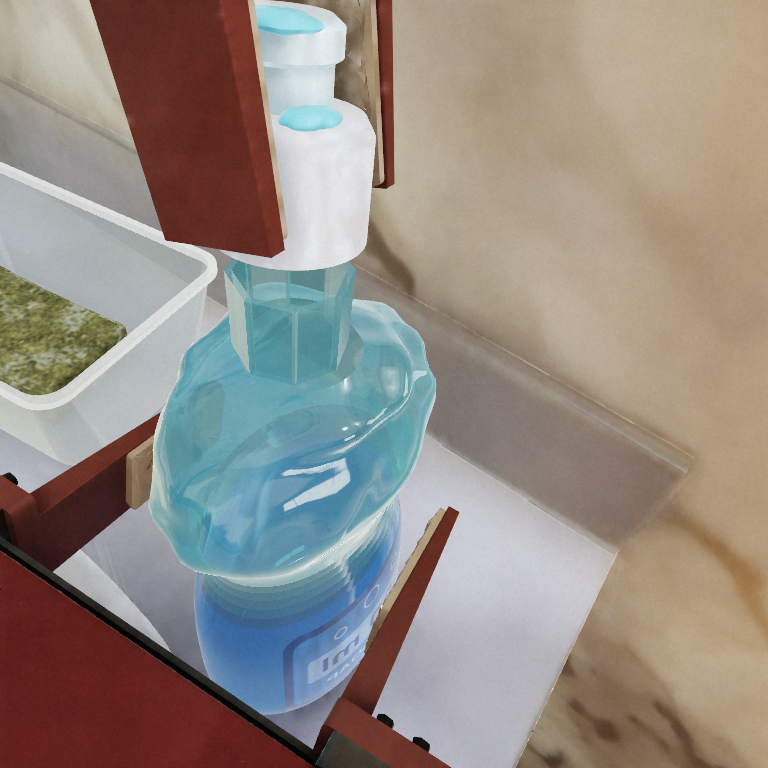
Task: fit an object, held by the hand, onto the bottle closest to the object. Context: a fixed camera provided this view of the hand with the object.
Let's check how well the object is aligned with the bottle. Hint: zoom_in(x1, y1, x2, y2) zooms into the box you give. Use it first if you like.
zoom_in(20, 0, 480, 460)
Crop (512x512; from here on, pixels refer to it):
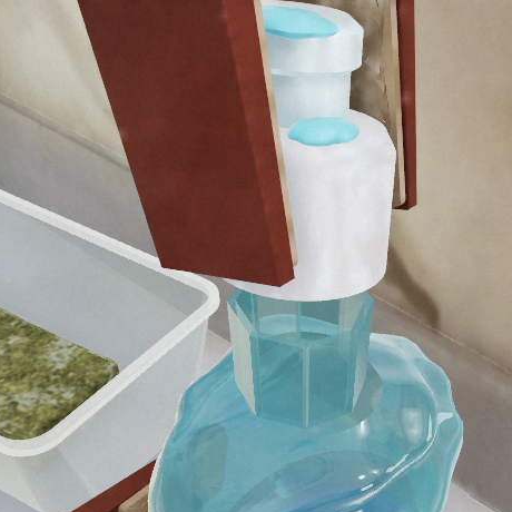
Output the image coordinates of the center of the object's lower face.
[299, 258]
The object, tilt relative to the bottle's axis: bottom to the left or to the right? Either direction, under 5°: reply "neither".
neither
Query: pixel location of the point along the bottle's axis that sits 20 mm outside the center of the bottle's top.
[301, 197]
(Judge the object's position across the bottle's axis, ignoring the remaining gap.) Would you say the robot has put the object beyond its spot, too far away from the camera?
Yes
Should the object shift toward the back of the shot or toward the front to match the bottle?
Toward the front
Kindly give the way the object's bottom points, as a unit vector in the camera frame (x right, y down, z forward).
[-0.11, 0.77, 0.62]
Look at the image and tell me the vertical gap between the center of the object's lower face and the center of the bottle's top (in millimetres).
4.2 mm
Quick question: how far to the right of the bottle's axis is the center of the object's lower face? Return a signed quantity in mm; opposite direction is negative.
-0.3
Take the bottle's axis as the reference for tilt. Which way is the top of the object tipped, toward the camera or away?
away
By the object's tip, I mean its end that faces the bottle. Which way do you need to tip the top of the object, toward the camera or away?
toward
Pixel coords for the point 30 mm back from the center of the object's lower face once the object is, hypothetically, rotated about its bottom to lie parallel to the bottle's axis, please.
[299, 84]
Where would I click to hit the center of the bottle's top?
[301, 299]
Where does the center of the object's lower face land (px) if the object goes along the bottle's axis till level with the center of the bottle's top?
[299, 278]
